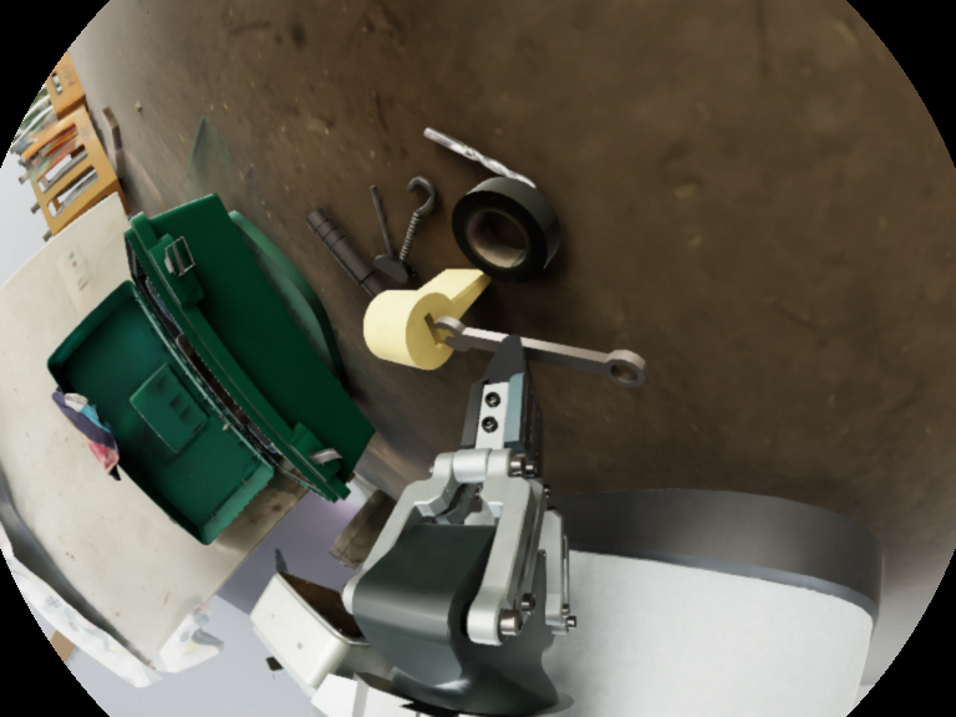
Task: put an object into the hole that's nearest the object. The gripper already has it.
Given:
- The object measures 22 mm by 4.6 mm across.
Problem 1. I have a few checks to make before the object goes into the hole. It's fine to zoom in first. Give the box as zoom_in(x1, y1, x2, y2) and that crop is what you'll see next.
zoom_in(340, 230, 580, 470)
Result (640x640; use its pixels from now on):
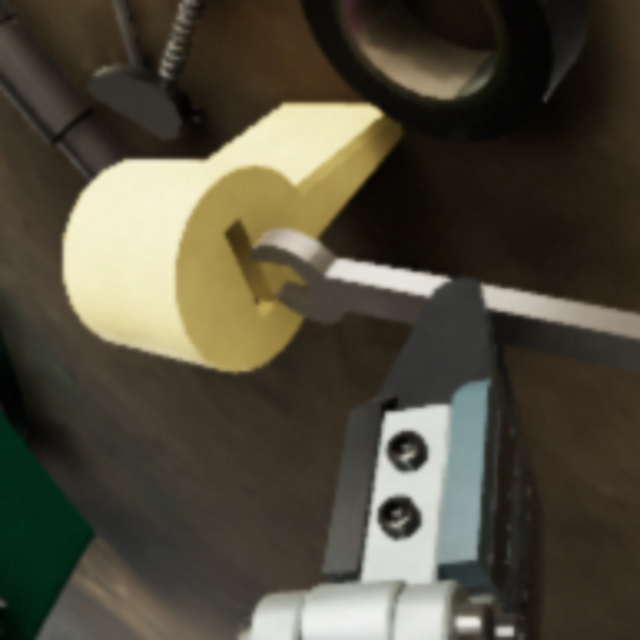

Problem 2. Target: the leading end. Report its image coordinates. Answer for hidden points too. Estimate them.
(268,270)

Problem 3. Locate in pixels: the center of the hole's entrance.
(251,269)

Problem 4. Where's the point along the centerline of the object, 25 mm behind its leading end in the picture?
(363,288)

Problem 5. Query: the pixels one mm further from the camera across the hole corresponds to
3.3

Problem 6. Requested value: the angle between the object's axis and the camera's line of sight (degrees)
45 degrees

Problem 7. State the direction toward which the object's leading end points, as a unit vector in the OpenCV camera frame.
[-0.77, -0.18, 0.61]

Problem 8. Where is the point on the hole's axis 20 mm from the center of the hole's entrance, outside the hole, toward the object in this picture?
(325,280)

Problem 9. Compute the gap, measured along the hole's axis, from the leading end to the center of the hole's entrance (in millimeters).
6.6 mm

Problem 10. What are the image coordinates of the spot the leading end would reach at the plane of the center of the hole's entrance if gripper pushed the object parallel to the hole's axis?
(244,266)

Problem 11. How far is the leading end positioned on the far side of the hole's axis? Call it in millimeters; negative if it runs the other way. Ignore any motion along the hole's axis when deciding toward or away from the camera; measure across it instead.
-2.1

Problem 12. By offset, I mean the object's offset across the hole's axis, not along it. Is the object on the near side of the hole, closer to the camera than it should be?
Yes

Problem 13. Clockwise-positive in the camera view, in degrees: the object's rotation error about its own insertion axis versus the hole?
-8°

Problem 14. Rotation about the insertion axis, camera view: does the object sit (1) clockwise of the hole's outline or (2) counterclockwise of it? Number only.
2

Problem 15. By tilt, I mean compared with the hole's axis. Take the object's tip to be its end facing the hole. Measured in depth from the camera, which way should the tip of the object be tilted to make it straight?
Toward the camera

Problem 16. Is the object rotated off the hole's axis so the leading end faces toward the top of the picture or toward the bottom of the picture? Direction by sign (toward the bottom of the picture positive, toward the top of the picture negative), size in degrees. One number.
-2

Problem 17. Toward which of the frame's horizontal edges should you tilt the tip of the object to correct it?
Toward the bottom edge
